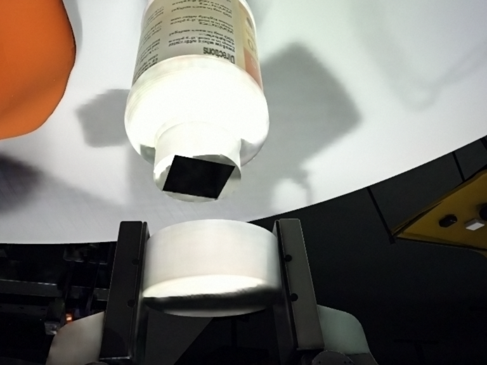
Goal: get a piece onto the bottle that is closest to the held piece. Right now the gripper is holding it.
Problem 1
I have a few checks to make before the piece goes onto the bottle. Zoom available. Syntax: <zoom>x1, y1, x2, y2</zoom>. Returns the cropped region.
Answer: <zoom>110, 60, 390, 340</zoom>
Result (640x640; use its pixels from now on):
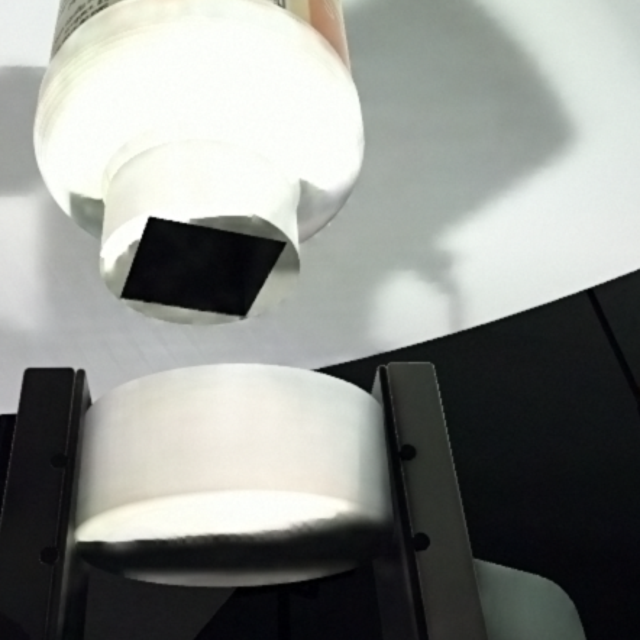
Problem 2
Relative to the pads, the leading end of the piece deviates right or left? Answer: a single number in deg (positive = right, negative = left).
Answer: 1
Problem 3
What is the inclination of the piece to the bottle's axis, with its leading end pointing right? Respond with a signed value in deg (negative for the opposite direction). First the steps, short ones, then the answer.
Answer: Leading end at [236, 431]
10 mm back along its center line: [236, 506]
If it were straight, that would be at [237, 504]
The difference has a component of 1.1 px left
At about 8.05 px/mm, that's 1.1 / 8.05 = 0.1 mm
Its rear end leans asin(0.1 / 10) = 1° that way, so its leading end points right
So: 1
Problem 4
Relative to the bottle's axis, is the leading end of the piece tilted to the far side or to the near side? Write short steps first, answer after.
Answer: If it were straight, the piece would be seen about 63° from end-on
It's seen about 68° from end-on
Its rear end leans 68 - 63 = 5° to the far side, so its leading end points to the near side
So: Near side
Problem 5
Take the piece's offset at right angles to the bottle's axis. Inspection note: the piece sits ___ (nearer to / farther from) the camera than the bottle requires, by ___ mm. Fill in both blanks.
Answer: Nearer to, 4.1 mm
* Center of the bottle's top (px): [201, 270]
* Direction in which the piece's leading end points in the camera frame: [-0.04, -0.84, 0.53]
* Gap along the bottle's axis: 29.7 mm
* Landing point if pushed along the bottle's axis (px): [233, 253]
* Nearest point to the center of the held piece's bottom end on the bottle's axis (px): [198, 445]
